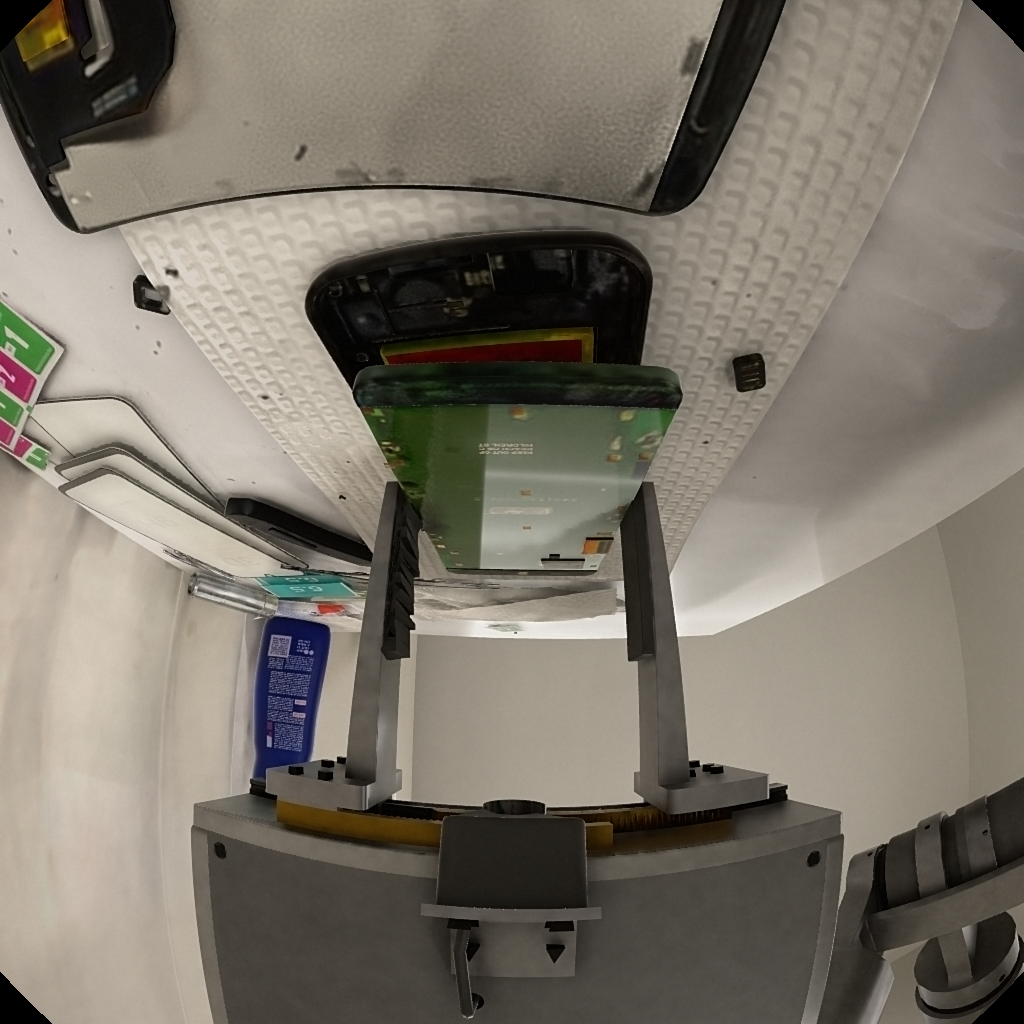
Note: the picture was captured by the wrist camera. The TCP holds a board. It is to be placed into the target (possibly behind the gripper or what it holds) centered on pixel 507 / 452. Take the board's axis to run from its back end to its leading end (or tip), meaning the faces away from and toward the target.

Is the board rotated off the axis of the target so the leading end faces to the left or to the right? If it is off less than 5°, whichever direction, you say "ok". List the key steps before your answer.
Leading end at (520, 506)
10 mm back along its center line: (519, 537)
If it were straight, that would be at (519, 537)
The difference has a component of 0.4 px to the left
At about 3.38 px/mm, that's 0.4 / 3.38 = 0.1 mm
Its back end leans asin(0.1 / 10) = 1° that way, so its leading end points to the right
Answer: ok

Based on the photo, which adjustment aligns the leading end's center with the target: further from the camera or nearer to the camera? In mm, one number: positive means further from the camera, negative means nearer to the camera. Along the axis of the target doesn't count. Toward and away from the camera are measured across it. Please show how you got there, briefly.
Leading end at (520, 506), target at (507, 452)
Gap along the axis ≈ 12.1 mm
Pushed straight in, it lands at (520, 471)
Its miss has a component of 19.0 px further from the camera
Scale that way ≈ 1.63 px/mm
Offset = 19.0 / 1.63 = 11.7 mm
Answer: -11.7

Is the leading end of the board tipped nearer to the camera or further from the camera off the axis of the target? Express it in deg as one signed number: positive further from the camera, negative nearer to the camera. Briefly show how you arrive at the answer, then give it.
If it were straight, the board would be seen about 66° from end-on
It's seen about 67° from end-on
Its back end leans 67 - 66 = 1° further from the camera, so its leading end points nearer to the camera
Answer: -1

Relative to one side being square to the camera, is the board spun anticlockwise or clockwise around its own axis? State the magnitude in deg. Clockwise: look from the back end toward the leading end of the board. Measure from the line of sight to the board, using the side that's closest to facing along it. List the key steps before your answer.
Across its leading end, its midline runs from (417, 505) to (623, 507)
Square to the camera, that would run from (417, 504) to (623, 508)
So it's rolled about 1° anticlockwise
Answer: anticlockwise, 1°

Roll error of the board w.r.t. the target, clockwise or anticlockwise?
clockwise

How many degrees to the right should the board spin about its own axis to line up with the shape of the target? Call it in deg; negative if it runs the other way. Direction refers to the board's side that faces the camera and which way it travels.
-5
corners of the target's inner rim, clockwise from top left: (291, 287), (651, 245), (608, 533), (450, 538)
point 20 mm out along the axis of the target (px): (506, 514)
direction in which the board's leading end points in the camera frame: [0.02, -0.92, 0.38]
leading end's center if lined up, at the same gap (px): (506, 489)
